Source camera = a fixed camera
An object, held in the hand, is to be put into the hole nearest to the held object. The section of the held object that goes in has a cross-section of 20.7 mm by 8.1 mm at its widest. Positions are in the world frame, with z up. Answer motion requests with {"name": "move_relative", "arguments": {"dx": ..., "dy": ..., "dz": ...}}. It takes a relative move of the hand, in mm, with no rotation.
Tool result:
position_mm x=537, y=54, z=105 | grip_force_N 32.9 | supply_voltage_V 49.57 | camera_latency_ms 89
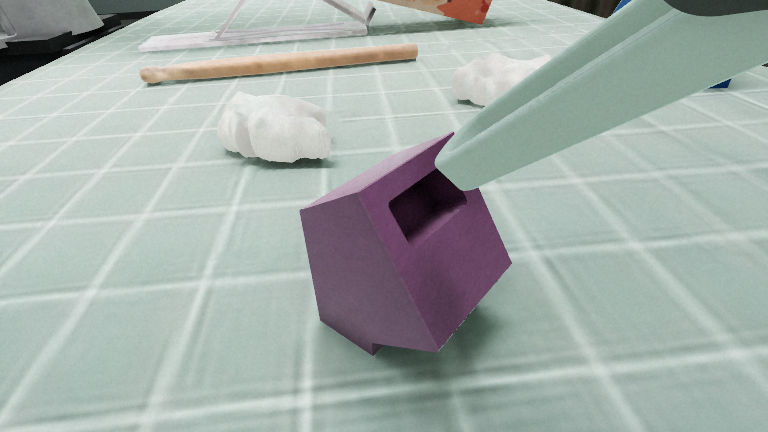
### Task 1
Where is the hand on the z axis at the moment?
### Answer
105 mm
